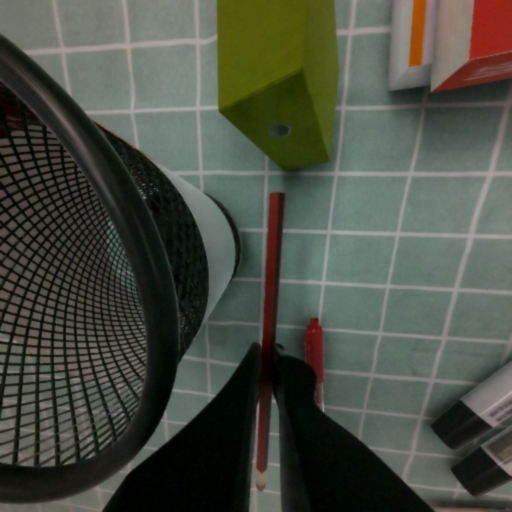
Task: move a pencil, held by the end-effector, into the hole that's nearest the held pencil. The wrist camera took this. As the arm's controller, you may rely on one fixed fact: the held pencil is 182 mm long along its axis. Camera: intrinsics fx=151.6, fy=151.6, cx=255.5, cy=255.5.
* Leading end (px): (277,194)
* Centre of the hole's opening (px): (279,131)
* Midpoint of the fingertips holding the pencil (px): (267,359)
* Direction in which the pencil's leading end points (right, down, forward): [0.04, -0.98, -0.17]
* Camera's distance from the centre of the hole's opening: 8.3 cm
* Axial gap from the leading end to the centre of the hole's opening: 25 mm

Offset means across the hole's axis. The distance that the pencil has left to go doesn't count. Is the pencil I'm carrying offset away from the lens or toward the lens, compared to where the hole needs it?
It's offset away from the lens.

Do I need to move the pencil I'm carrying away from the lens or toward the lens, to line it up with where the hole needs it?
I need to move it toward the lens.

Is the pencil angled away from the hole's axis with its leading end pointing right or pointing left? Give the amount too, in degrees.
0°

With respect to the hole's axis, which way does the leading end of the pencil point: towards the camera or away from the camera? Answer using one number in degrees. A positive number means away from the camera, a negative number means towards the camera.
0
